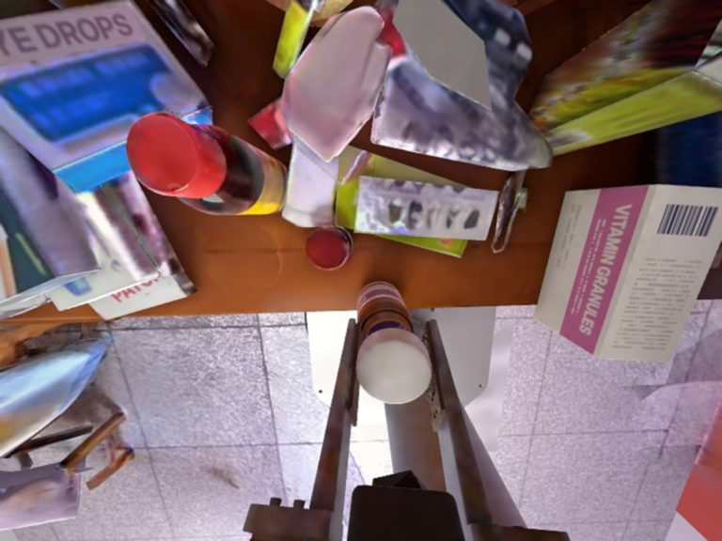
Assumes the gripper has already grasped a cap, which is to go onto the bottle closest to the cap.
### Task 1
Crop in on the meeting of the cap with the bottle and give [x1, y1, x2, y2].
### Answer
[320, 280, 460, 420]
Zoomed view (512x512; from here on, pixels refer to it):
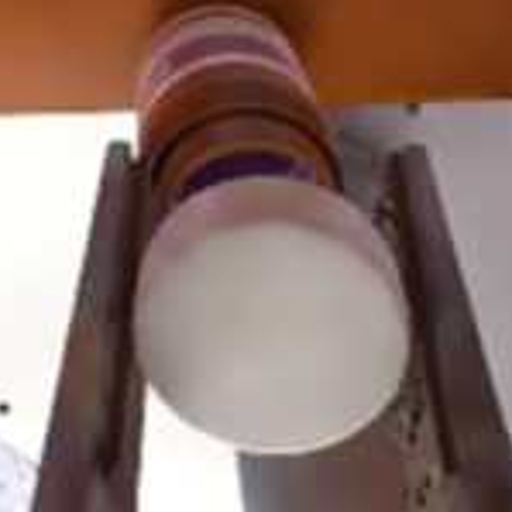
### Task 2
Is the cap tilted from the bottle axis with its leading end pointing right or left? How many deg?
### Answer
6.0° right
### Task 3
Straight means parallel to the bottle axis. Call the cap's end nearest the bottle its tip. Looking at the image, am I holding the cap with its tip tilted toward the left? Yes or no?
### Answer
No
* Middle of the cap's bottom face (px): [267, 292]
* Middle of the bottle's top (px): [251, 228]
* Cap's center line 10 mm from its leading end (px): [270, 338]
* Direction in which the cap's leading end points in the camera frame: [0.09, -0.25, 0.96]
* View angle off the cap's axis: 34.5°
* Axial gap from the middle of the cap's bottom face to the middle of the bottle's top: 17.5 mm
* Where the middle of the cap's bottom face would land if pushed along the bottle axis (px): [252, 227]
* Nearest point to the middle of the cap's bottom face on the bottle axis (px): [266, 294]
